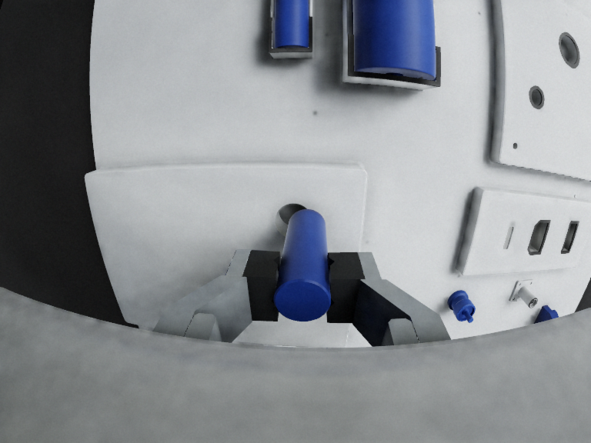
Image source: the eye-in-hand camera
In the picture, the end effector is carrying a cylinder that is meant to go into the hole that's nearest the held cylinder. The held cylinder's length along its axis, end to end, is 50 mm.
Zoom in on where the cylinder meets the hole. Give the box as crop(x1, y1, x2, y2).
crop(190, 170, 360, 340)
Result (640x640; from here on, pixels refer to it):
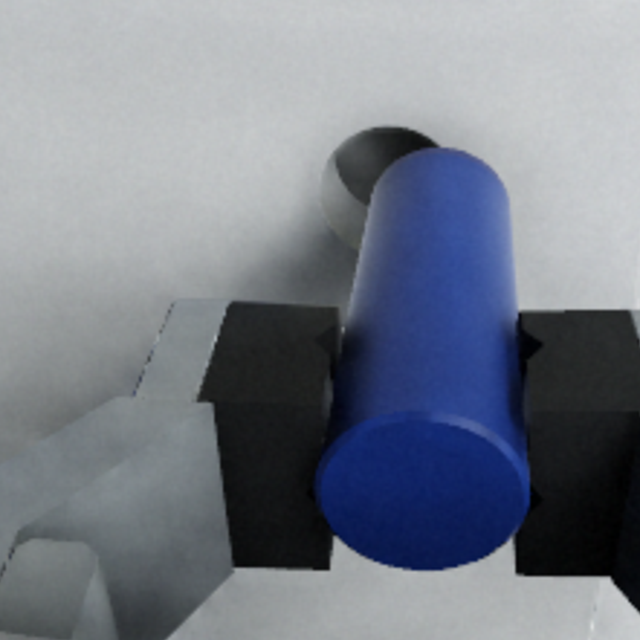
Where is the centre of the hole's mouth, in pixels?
[389, 193]
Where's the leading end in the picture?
[440, 210]
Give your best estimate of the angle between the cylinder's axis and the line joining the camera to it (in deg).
26
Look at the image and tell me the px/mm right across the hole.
8.3
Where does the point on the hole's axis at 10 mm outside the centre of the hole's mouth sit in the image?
[383, 226]
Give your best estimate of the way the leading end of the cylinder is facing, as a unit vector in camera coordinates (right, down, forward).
[0.06, -0.42, 0.90]
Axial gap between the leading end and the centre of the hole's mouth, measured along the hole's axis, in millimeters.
4 mm
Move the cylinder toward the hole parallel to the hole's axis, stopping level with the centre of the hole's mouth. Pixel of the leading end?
[441, 196]
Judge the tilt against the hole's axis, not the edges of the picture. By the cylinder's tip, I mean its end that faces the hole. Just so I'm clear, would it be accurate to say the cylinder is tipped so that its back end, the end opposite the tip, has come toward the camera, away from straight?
No
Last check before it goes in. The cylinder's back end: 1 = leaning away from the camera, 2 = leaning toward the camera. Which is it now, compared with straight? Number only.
1
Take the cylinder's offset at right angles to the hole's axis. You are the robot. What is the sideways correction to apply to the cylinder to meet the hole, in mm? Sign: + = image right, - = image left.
-6 mm
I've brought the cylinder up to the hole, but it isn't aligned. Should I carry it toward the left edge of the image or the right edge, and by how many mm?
The left edge, 6 mm
